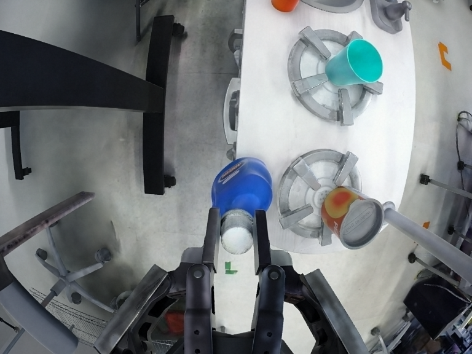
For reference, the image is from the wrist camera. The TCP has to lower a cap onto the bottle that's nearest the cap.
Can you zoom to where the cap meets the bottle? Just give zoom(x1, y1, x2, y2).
zoom(200, 180, 300, 280)
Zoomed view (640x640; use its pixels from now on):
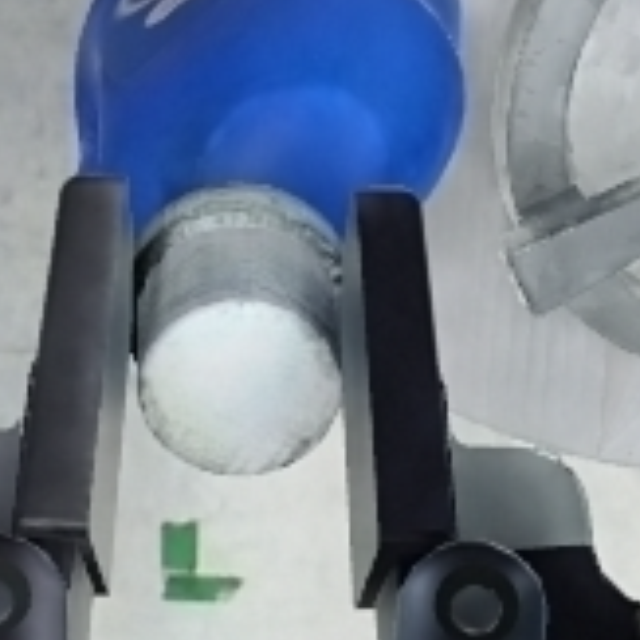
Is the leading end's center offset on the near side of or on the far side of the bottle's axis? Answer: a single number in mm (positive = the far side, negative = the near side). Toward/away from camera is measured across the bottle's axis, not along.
-1
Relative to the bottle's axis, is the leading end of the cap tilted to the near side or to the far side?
far side
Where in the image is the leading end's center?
(238, 287)
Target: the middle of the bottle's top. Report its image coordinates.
(273, 214)
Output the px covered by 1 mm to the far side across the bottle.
7.2
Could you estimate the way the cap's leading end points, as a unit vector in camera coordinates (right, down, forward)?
[0.00, -0.18, 0.98]
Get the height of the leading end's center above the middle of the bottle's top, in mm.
20
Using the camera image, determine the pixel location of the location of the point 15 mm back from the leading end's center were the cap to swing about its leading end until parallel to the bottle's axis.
(242, 355)
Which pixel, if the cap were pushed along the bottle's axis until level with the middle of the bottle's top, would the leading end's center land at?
(233, 212)
